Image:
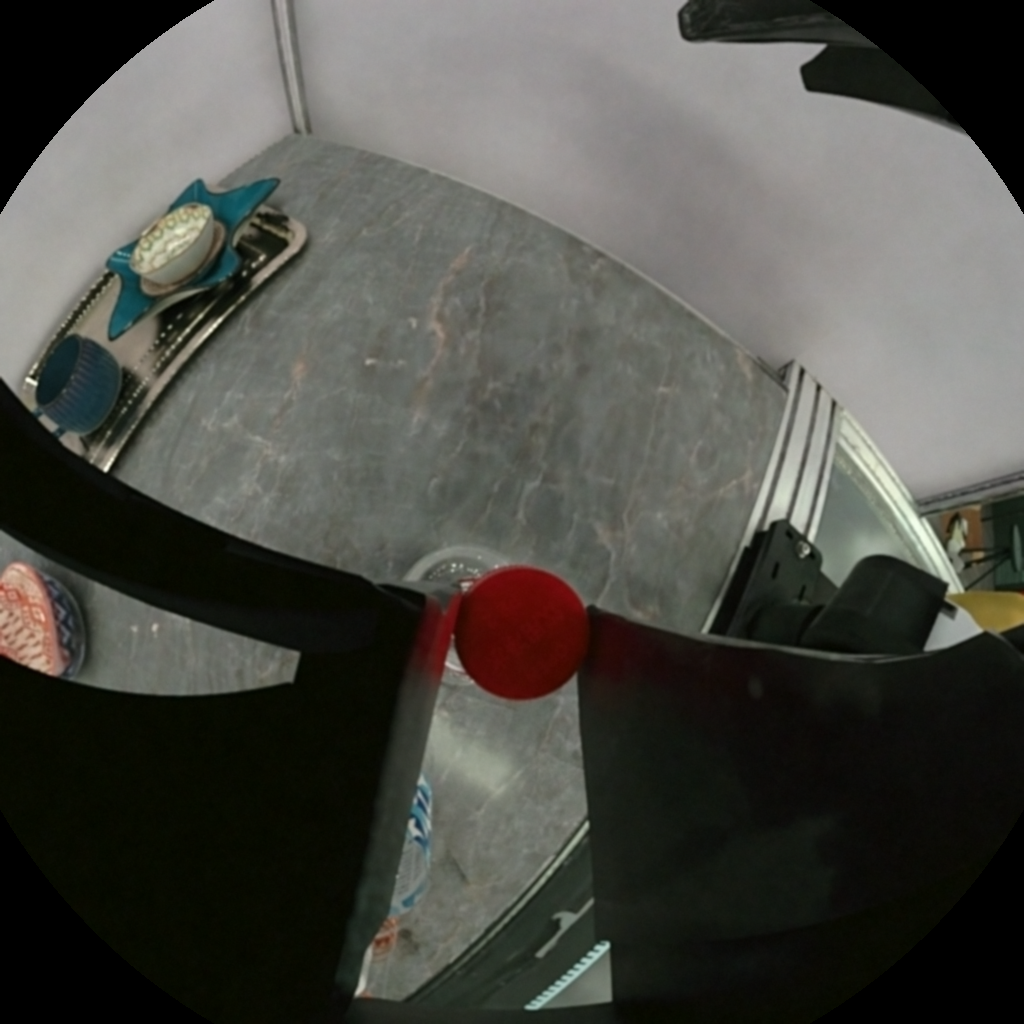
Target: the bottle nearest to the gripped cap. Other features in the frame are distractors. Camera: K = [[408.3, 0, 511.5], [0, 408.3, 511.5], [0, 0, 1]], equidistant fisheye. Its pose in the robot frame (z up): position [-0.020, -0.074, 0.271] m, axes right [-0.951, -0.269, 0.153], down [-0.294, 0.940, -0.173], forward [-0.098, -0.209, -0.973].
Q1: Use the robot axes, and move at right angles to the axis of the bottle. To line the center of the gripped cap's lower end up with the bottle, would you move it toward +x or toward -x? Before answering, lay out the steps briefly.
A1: Move to the right ≈ -8.3 mm, along [-0.96, -0.27, 0.00]
Move toward the bottom of the picture ≈ 2.5 mm, along [-0.27, 0.96, 0.00]
x: -8.3 × -0.96 + 2.5 × -0.27 = 7.3 mm
=> +x

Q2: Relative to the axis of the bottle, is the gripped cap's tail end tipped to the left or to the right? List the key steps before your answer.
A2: Leading end at (517,628)
10 mm back along its center line: (523,636)
If it were straight, that would be at (525,633)
The difference has a component of 1.9 px to the left
At about 4.94 px/mm, that's 1.9 / 4.94 = 0.4 mm
Its tail end leans asin(0.4 / 10) = 2° that way, so its leading end points to the right
=> Left

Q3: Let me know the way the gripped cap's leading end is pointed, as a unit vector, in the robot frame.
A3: [-0.02, -0.06, -1.00]

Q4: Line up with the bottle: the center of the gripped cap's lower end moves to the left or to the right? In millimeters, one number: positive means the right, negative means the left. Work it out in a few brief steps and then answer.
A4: Leading end at (517,628), bottle at (477,635)
Gap along the axis ≈ 8.4 mm
Pushed straight on, it lands at (511,624)
Its miss has a component of 34.2 px to the right
Scale that way ≈ 4.11 px/mm
Offset = 34.2 / 4.11 = 8.3 mm
=> -8.3

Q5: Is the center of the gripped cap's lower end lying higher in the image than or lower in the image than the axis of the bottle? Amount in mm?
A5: Higher, 2.5 mm

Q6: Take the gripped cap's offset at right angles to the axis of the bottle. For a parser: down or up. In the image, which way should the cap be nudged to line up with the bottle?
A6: down

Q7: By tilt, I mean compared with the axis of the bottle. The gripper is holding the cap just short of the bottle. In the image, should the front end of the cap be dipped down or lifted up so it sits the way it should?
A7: down

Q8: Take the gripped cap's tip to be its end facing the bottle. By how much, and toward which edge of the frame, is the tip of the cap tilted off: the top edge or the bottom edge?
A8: 3° toward the top edge

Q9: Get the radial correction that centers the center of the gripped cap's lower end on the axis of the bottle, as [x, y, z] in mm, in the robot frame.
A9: [7.3, 4.7, 0.0]

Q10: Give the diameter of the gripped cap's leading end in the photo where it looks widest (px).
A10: 127 px

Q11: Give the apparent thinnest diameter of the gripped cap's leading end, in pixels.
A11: 122 px

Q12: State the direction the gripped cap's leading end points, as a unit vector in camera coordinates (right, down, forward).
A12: [-0.11, 0.12, 0.99]
